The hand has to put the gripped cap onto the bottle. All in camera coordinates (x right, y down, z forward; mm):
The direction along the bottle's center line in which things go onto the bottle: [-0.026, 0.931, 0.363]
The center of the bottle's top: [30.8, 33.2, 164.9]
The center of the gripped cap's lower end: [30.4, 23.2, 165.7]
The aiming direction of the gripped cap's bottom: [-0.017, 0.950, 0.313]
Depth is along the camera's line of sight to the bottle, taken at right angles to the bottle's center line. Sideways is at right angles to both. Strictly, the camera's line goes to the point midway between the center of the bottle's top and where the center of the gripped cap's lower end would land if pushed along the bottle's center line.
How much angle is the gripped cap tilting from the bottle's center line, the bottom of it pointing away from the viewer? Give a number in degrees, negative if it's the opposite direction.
-3
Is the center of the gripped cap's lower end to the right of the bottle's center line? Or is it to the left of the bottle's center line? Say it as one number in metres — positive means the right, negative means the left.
-0.002
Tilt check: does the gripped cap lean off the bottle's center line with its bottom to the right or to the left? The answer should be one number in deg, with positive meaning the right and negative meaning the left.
1
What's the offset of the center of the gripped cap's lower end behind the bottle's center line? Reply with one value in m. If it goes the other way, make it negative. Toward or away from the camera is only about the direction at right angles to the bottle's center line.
0.004
